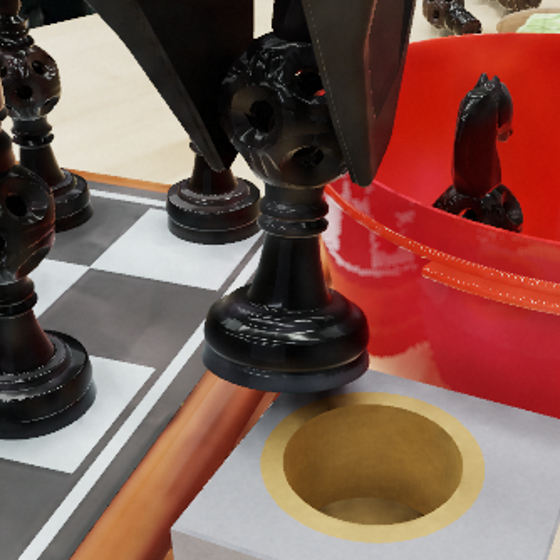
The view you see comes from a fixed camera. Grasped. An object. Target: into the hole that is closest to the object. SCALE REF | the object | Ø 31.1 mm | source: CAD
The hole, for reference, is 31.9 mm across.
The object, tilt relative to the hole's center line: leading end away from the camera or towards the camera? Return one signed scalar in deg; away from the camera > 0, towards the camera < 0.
-12
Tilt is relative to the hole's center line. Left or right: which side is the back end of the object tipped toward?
Right
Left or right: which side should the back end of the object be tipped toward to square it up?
Left
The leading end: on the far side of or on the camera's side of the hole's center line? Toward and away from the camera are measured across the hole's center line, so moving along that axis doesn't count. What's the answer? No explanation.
far side
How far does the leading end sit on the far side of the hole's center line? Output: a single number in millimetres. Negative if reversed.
18
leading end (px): (286, 358)
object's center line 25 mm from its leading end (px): (291, 228)
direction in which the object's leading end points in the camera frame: [-0.08, 0.91, 0.40]
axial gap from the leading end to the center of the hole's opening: 9 mm
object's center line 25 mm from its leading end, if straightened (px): (284, 239)
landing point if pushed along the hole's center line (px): (287, 396)
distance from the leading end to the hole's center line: 24 mm
